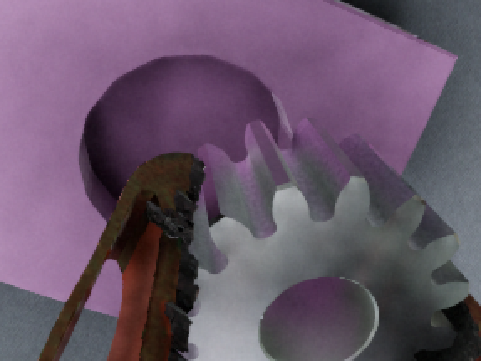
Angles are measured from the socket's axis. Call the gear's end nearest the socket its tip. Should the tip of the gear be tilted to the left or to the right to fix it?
The tip should be tilted to the left.
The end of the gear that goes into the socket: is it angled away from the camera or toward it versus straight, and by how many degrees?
Away from the camera, 3.1°
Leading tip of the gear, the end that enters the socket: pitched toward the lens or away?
Away
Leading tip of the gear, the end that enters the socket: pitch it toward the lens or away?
Toward the lens
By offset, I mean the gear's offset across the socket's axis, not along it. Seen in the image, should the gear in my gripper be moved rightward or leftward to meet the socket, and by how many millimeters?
Leftward, 12.1 mm
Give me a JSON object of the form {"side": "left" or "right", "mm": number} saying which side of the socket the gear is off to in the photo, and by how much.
{"side": "right", "mm": 12.1}
